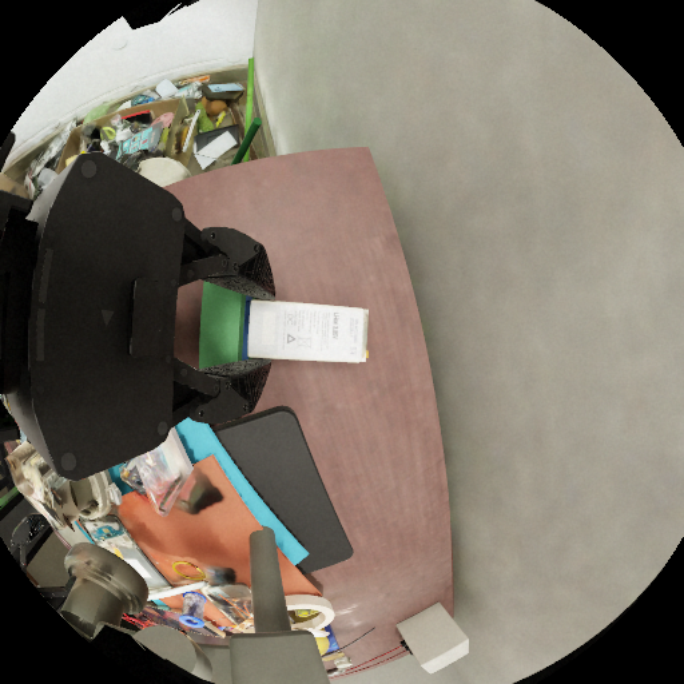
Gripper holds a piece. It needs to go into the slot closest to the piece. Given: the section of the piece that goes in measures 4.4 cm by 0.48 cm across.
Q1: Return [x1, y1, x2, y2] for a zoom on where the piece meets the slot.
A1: [160, 210, 410, 460]
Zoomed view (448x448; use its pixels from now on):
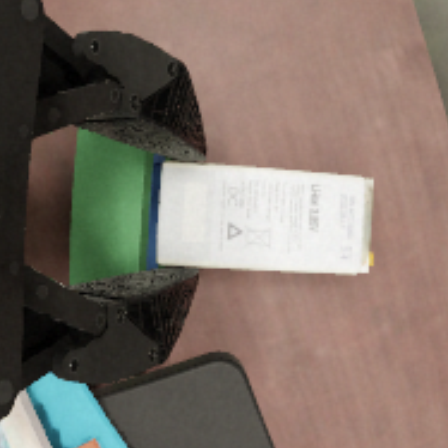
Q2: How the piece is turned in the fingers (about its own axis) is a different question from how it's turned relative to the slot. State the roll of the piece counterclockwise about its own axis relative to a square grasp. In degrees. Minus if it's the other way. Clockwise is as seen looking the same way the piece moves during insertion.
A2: -2
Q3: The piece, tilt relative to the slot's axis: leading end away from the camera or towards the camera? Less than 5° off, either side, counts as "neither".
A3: towards
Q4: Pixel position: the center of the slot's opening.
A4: [154, 218]
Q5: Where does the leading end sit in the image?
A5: [158, 212]
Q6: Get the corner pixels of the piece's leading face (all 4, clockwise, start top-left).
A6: [162, 160], [163, 162], [156, 263], [155, 264]
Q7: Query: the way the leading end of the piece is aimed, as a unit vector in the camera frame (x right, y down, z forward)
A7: [-0.97, -0.06, -0.25]
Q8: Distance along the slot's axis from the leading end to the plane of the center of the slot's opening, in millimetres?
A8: 5.0 mm
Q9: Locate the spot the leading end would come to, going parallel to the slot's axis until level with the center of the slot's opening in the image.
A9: [148, 211]
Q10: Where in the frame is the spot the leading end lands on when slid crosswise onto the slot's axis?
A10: [164, 219]
